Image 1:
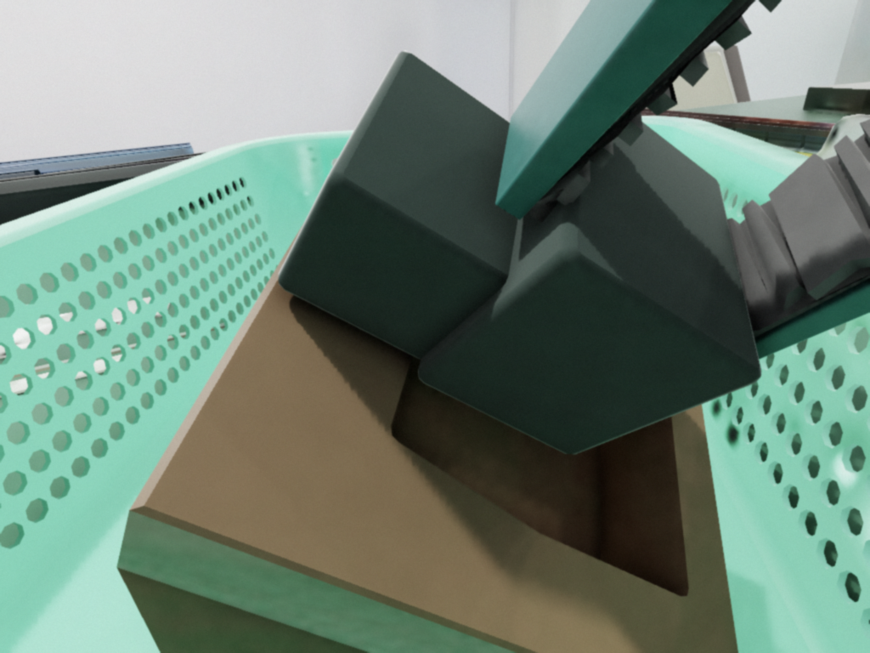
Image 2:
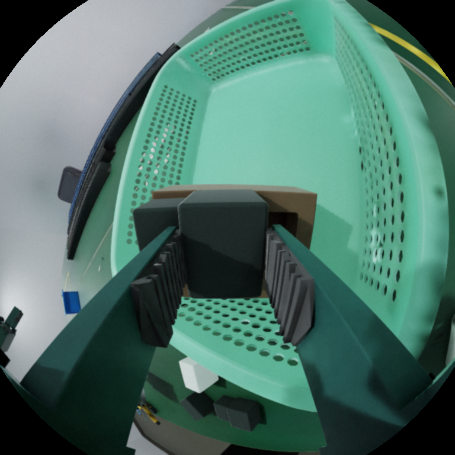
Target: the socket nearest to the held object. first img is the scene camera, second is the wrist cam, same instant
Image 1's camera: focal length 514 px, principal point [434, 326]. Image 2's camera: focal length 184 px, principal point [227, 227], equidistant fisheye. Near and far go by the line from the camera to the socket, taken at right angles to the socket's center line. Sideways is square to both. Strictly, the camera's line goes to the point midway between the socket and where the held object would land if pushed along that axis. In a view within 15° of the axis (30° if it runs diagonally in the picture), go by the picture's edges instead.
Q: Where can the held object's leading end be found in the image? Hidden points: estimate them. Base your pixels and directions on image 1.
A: [456, 293]
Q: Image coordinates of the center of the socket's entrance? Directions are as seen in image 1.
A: [558, 414]
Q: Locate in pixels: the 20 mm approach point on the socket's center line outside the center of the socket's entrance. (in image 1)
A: [636, 370]
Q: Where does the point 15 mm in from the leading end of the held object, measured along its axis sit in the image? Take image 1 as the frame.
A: [500, 250]
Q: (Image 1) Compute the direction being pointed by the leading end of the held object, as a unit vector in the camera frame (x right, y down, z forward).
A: [-0.50, 0.46, 0.74]
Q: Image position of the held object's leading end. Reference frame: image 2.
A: [201, 227]
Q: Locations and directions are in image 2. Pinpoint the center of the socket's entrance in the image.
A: [246, 248]
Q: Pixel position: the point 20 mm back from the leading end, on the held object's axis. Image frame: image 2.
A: [197, 241]
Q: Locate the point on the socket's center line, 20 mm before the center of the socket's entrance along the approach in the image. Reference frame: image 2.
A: [249, 263]
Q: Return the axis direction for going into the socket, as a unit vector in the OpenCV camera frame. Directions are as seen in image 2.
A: [0.01, -0.31, 0.95]
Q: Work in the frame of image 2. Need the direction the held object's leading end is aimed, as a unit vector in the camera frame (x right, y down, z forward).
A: [-0.01, -0.33, 0.94]
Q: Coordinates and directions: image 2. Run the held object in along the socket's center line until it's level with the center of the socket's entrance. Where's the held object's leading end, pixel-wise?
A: [202, 227]
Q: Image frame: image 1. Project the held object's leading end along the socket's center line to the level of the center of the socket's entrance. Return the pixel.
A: [452, 296]
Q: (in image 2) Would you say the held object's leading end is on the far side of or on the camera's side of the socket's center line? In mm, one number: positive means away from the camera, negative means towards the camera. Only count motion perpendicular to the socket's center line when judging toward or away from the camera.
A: -12.5
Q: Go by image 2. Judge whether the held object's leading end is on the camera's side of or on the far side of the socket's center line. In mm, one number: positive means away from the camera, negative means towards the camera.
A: -12.5
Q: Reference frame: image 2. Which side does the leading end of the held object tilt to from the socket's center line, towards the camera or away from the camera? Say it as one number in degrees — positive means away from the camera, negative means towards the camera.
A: -2
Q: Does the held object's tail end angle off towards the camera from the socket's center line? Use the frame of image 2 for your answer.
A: no
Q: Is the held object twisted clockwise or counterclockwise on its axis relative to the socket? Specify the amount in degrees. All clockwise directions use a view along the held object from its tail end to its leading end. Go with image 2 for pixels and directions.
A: 1° counterclockwise
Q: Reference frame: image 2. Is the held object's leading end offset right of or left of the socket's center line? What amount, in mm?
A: 28.3 mm left
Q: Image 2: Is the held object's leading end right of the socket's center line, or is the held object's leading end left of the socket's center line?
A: left
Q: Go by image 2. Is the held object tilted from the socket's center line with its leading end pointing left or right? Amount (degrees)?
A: 1° left
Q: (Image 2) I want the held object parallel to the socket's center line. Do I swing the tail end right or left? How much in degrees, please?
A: 1° left
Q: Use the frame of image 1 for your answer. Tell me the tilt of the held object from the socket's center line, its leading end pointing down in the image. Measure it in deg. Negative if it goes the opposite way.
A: -2
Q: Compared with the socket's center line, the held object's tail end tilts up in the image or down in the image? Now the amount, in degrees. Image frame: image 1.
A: 2° down
